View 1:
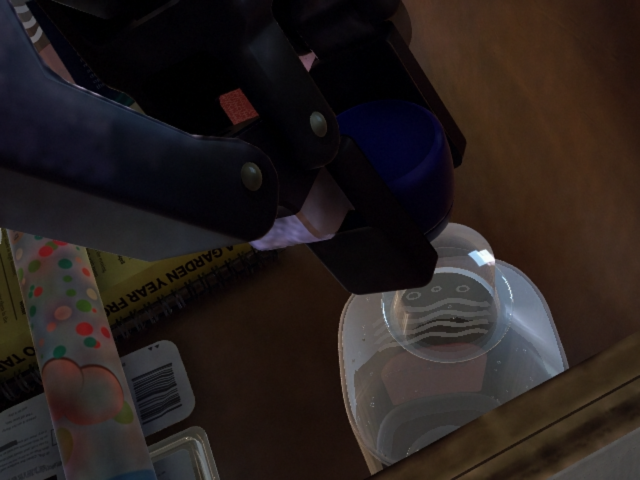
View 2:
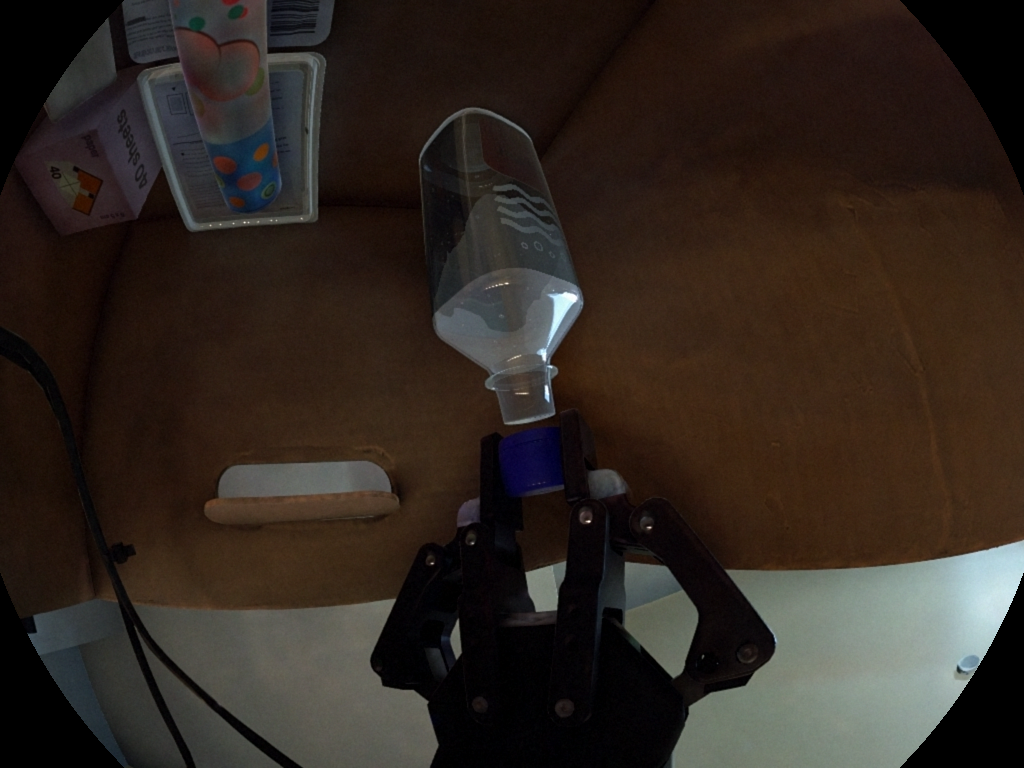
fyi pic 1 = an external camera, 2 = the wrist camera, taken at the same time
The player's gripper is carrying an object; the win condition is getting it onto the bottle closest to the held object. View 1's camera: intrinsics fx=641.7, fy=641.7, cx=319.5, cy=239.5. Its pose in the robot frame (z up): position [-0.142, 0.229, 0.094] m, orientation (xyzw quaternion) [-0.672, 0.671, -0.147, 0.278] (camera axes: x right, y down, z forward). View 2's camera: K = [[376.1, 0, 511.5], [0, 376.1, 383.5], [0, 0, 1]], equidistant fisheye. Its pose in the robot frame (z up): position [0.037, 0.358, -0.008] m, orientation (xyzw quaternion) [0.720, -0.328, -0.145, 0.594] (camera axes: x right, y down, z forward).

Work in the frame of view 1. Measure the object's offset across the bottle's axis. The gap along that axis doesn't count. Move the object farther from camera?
No
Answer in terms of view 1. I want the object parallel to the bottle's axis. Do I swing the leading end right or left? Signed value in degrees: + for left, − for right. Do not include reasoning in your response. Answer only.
+5
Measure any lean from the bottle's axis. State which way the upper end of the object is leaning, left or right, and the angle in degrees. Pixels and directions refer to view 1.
Left, 5 degrees
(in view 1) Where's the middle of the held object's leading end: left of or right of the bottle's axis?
left
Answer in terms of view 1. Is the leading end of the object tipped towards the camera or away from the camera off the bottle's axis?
towards
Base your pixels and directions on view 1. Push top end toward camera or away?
toward
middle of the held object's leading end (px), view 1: (392, 210)
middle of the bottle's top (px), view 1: (444, 261)
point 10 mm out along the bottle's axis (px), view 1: (443, 237)
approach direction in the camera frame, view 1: [0.18, 0.57, 0.80]
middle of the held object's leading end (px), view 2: (533, 437)
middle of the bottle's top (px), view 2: (529, 418)
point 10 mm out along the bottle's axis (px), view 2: (534, 440)
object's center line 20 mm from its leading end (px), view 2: (543, 486)
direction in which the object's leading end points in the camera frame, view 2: [-0.17, -0.91, 0.37]
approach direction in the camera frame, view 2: [-0.18, -0.95, 0.25]
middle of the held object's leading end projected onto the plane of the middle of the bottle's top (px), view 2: (528, 413)
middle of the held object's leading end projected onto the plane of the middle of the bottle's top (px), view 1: (395, 235)
